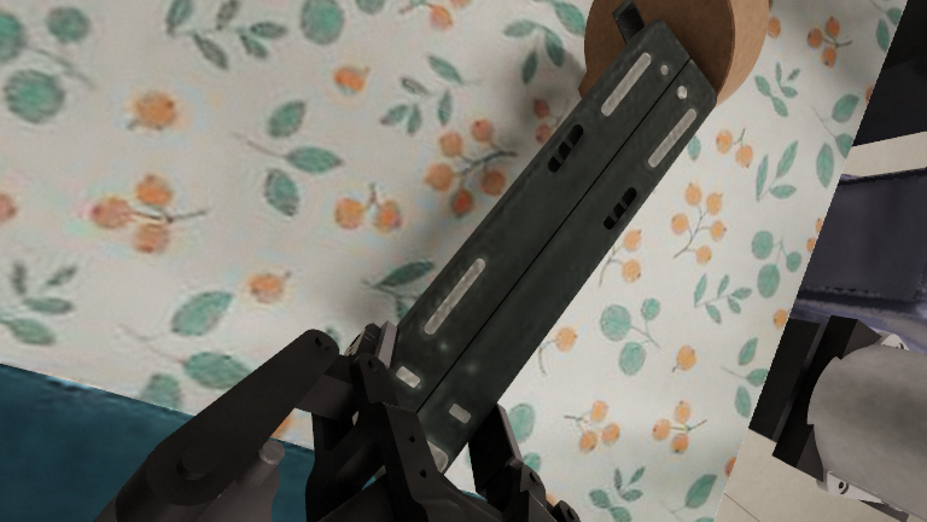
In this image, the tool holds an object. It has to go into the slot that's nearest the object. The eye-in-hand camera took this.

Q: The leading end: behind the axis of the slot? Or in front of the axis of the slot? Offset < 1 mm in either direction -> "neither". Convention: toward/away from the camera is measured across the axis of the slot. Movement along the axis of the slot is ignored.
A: in front
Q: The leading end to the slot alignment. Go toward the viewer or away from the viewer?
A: away
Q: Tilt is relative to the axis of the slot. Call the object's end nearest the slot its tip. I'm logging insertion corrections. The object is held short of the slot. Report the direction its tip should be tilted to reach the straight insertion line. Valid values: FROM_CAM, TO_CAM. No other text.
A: TO_CAM
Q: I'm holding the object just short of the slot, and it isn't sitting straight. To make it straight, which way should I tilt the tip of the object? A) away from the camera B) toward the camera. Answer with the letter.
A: B
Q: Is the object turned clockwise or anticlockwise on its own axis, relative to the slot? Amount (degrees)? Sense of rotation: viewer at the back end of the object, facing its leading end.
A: clockwise, 1.3°
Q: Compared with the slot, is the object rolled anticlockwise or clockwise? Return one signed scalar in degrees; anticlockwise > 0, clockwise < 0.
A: -1.3
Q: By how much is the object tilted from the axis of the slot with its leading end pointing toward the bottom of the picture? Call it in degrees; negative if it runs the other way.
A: -18.1
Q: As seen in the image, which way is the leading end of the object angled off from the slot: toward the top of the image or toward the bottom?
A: top
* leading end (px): [679, 63]
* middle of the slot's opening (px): [644, 55]
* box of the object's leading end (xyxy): [641, 17, 718, 104]
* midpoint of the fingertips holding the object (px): [434, 381]
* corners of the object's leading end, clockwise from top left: [641, 33], [661, 17], [718, 94], [696, 104]
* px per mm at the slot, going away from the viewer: 1.4
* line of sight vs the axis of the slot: 42.5°
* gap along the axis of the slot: 10.5 mm
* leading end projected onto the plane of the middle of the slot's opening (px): [692, 56]
